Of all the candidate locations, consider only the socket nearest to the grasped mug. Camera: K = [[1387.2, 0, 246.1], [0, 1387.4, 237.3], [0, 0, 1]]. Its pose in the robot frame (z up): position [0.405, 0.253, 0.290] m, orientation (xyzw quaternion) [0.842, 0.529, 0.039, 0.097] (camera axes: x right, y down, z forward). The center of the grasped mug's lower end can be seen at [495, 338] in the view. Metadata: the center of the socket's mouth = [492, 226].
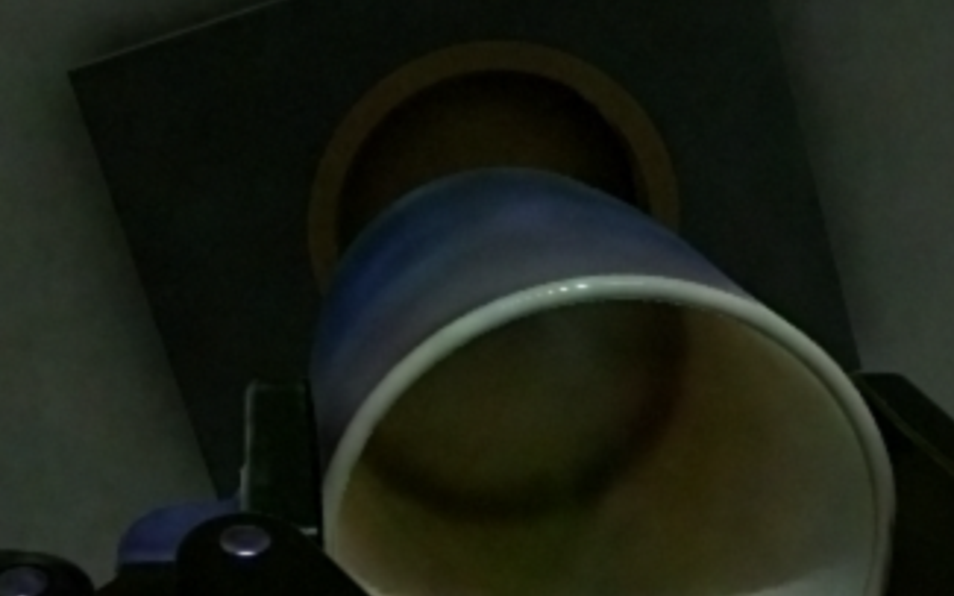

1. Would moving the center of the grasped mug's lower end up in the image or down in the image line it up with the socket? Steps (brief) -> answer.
Leading end at [495, 338], socket at [492, 226]
Gap along the axis ≈ 65.9 mm
Pushed straight in, it lands at [449, 246]
Its miss has a component of 20.2 px down in the image
Scale that way ≈ 4.98 px/mm
Offset = 20.2 / 4.98 = 4.1 mm
Final answer: Up

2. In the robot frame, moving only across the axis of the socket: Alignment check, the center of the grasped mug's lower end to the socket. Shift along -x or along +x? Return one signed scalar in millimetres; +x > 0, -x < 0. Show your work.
Move right ≈ 8.4 mm, along [0.44, 0.90, 0.00]
Move down in the image ≈ -4.1 mm, along [0.90, -0.44, 0.00]
x: 8.4 × 0.44 + -4.1 × 0.9 = 0.0 mm
Final answer: 0.0

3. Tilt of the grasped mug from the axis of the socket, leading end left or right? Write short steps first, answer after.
Leading end at [495, 338]
50 mm back along its center line: [569, 487]
If it were straight, that would be at [554, 458]
The difference has a component of 16.6 px right
At about 8.7 px/mm, that's 16.6 / 8.7 = 1.9 mm
Its back end leans asin(1.9 / 50) = 2° that way, so its leading end points left
Final answer: Left

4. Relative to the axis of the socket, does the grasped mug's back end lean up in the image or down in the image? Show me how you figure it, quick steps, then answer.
Leading end at [495, 338]
50 mm back along its center line: [569, 487]
If it were straight, that would be at [554, 458]
The difference has a component of 29.7 px down in the image
At about 8.16 px/mm, that's 29.7 / 8.16 = 3.6 mm
Its back end leans asin(3.6 / 50) = 4° that way, so its leading end points up in the image
Final answer: Down

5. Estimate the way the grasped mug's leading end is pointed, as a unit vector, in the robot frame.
[-0.08, 0.00, -1.00]

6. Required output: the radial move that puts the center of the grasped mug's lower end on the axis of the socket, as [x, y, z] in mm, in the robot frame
[0.0, 9.3, 0.0]

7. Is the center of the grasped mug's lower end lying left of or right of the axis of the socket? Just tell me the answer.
Left

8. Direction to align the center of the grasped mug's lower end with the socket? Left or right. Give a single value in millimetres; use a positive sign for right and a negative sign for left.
8.4

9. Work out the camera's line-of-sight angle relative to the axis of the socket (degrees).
14

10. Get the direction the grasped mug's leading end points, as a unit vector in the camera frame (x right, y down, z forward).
[0.00, -0.28, 0.96]
